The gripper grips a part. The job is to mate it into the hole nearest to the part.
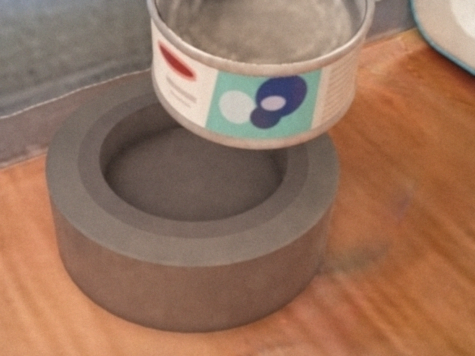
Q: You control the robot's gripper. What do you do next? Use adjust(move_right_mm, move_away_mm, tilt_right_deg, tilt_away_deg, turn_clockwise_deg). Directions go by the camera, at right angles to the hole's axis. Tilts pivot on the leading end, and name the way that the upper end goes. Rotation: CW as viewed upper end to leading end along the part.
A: adjust(-19.1, 2.4, 0, 9, 0)
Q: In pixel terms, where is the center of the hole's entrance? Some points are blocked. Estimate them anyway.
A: (194, 154)
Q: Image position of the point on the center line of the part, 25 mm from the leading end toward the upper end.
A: (259, 11)
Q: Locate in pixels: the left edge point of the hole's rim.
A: (100, 149)
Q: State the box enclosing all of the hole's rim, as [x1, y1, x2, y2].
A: [99, 98, 288, 221]
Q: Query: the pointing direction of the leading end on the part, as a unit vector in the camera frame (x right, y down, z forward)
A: [-0.04, 0.62, 0.78]
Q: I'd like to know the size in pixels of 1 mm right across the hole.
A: 2.8
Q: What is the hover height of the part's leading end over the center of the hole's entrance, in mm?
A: 37.6 mm
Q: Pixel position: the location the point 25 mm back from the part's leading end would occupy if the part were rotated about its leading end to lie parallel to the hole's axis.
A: (259, 4)
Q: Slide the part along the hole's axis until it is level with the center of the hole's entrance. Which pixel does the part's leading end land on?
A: (247, 160)
